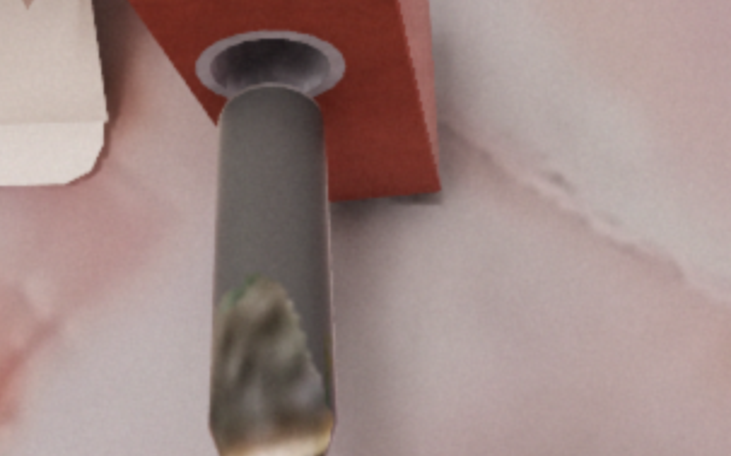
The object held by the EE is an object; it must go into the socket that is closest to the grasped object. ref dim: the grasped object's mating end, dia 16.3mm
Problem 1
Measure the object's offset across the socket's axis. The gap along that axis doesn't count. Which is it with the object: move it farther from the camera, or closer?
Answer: Move it closer to the camera, 8.4 mm.
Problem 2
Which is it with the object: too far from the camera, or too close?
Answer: Too far from the camera, 8.4 mm.
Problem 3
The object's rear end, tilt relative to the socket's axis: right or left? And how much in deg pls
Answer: 0°
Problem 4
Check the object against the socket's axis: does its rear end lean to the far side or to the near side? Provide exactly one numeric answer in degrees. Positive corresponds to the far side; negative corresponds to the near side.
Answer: -16
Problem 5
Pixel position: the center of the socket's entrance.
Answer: x=270, y=69
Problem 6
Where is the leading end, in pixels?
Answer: x=271, y=118
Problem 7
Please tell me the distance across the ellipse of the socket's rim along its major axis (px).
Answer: 121
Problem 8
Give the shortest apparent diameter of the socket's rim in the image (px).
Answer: 59
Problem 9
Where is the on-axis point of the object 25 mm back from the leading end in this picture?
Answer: x=271, y=252
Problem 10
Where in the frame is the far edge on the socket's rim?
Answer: x=270, y=97
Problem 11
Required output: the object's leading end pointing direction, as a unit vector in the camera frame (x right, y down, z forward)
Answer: [0.02, -0.84, 0.54]
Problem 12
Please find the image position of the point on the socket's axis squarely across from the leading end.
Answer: x=270, y=92
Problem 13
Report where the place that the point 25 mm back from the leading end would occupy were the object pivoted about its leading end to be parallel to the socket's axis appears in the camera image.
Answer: x=272, y=273
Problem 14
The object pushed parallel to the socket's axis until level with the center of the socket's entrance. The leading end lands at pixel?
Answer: x=270, y=96
